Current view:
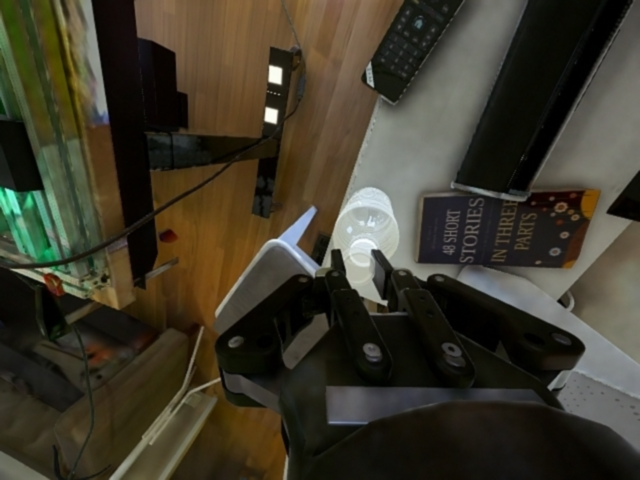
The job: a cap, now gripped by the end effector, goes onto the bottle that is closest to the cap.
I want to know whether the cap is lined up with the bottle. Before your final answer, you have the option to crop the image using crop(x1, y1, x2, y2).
crop(320, 200, 420, 300)
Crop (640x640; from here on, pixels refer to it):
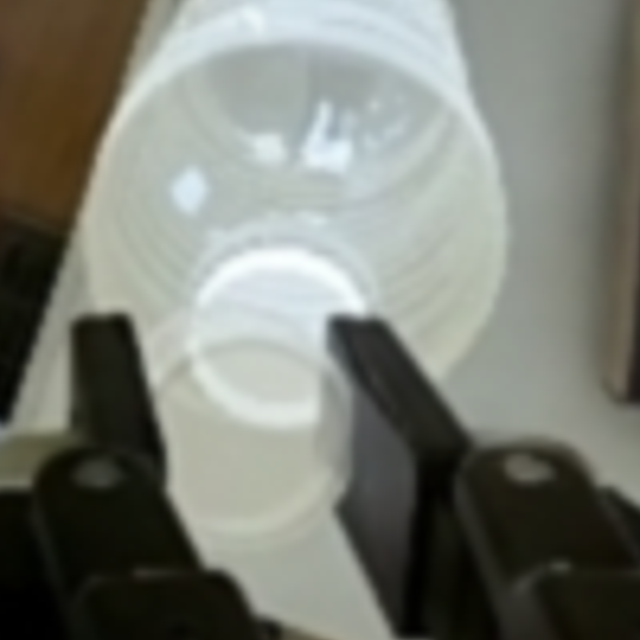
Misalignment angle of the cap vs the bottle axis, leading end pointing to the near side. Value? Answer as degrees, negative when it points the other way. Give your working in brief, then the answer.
Leading end at [226, 413]
10 mm back along its center line: [242, 439]
If it were straight, that would be at [219, 453]
The difference has a component of 15.4 px to the near side
At about 7.77 px/mm, that's 15.4 / 7.77 = 2.0 mm
Its tail end leans asin(2.0 / 10) = 12° that way, so its leading end points to the far side
So: -12
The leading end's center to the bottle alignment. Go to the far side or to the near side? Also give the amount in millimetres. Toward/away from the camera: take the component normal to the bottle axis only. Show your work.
Leading end at [226, 413], bottle at [276, 348]
Gap along the axis ≈ 7.9 mm
Pushed straight on, it lands at [231, 385]
Its miss has a component of 43.5 px to the far side
Scale that way ≈ 7.26 px/mm
Offset = 43.5 / 7.26 = 6.0 mm
So: Near side, 6.0 mm
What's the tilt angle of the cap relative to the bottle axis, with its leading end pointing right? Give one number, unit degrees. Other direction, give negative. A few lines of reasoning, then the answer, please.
Leading end at [226, 413]
10 mm back along its center line: [242, 439]
If it were straight, that would be at [219, 453]
The difference has a component of 20.9 px right
At about 8.94 px/mm, that's 20.9 / 8.94 = 2.3 mm
Its tail end leans asin(2.3 / 10) = 13° that way, so its leading end points left
So: -13
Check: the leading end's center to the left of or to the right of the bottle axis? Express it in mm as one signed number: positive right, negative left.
-4.8
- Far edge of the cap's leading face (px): [216, 522]
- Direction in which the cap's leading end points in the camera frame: [-0.02, -0.18, 0.98]
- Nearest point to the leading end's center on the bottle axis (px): [273, 375]
